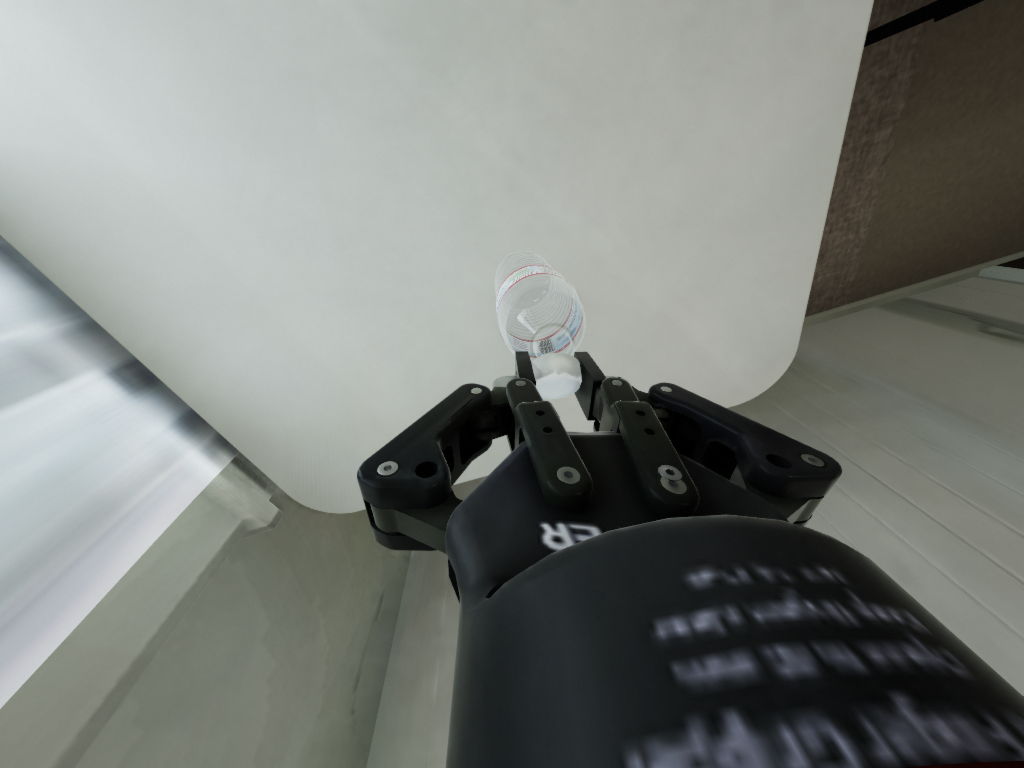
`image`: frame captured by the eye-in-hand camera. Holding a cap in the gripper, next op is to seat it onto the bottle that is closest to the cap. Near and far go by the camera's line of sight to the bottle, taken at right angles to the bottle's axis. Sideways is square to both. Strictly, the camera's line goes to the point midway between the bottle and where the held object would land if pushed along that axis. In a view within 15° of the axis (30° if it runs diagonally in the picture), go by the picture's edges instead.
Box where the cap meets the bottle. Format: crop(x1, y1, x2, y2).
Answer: crop(480, 300, 600, 420)
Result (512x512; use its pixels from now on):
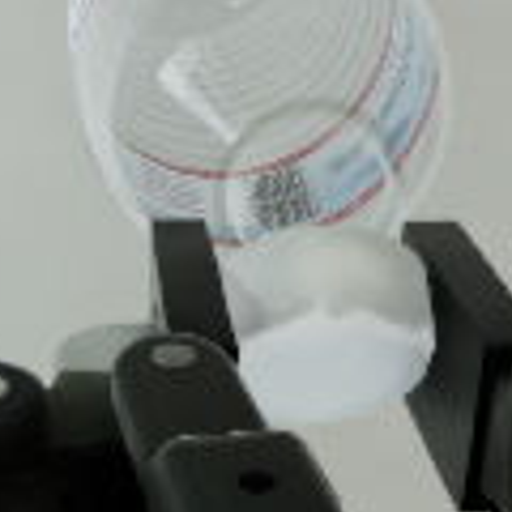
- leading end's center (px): x=311, y=293
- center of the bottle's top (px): x=322, y=222
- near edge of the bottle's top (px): x=293, y=152
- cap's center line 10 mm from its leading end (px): x=320, y=360
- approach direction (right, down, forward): [-0.07, -0.52, 0.85]
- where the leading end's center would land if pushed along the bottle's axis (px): x=287, y=233
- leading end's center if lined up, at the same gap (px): x=349, y=281

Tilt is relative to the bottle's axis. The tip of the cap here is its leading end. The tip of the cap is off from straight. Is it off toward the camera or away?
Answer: toward

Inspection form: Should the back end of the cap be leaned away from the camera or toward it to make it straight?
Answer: The back end should be leaned 24° toward the camera.

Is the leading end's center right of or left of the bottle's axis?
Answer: left

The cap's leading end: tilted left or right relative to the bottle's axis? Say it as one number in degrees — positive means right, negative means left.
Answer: +12

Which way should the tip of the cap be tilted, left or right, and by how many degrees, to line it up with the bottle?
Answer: Left, 12 degrees
